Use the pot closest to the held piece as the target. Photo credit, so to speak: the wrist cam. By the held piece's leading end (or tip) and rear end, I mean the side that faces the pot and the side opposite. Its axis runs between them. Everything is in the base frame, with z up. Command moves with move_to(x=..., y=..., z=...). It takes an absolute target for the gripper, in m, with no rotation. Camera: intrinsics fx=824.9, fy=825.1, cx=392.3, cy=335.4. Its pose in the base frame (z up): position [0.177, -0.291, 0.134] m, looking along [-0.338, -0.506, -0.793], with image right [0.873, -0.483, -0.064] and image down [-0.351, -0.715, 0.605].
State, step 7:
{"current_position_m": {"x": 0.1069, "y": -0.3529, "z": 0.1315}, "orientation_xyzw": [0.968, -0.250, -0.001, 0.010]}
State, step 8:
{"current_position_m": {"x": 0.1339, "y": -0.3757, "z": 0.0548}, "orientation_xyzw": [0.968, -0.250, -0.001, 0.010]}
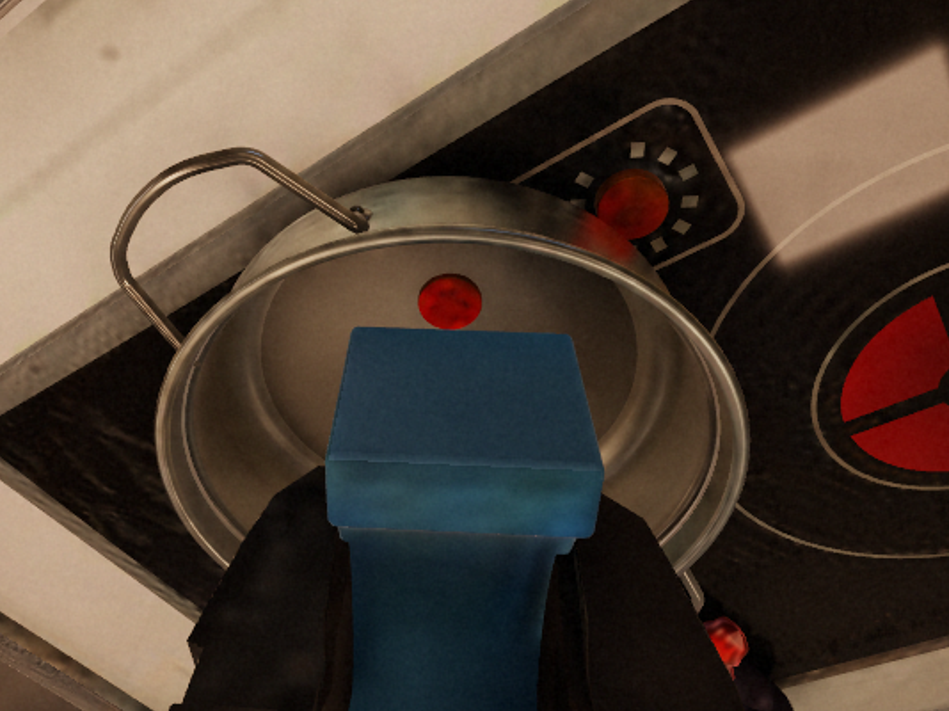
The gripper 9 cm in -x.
move_to(x=0.0439, y=-0.3757, z=0.0548)
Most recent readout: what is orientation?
[0.968, -0.250, -0.001, 0.010]
